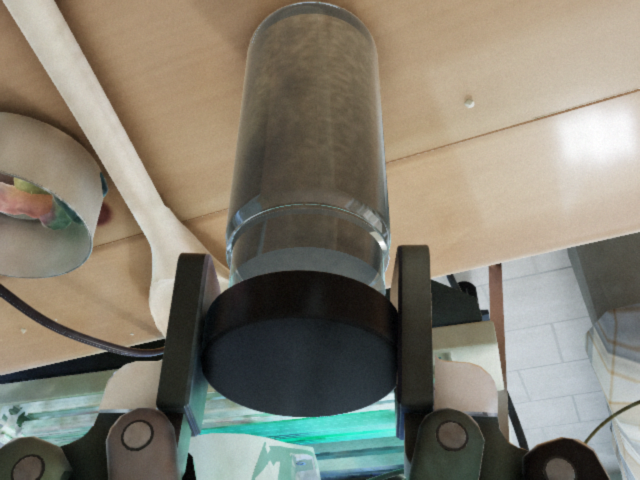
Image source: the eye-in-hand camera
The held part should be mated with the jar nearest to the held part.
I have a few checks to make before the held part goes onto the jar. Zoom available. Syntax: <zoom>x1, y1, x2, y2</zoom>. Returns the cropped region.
<zoom>150, 160, 430, 440</zoom>
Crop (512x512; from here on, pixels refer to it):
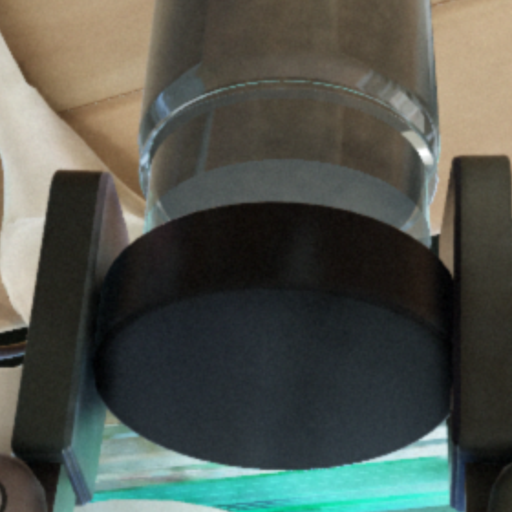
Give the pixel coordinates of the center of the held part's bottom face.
(280, 310)
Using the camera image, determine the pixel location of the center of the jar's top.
(286, 245)
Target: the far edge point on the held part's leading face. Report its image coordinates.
(278, 398)
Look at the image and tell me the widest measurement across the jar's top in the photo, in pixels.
289
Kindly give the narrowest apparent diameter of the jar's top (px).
156
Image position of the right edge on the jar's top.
(431, 248)
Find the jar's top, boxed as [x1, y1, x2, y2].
[142, 159, 430, 316]
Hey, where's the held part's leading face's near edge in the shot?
(283, 199)
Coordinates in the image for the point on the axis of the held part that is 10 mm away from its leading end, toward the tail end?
(278, 382)
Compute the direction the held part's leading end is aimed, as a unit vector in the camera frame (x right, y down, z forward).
[0.01, -0.76, 0.65]
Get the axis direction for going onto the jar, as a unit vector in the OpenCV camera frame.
[0.01, -0.79, 0.61]
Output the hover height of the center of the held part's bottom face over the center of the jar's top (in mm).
7.8
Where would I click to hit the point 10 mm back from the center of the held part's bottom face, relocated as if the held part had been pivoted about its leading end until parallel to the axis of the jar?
(278, 385)
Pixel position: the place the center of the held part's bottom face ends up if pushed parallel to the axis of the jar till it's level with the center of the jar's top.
(282, 255)
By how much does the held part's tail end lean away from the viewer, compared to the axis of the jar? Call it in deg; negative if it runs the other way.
-3
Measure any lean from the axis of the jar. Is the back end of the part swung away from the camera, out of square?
No
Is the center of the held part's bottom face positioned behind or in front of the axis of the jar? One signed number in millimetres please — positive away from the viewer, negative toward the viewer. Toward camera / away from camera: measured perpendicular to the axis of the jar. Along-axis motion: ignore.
2.4
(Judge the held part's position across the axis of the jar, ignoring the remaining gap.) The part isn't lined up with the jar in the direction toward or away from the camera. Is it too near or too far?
Too far
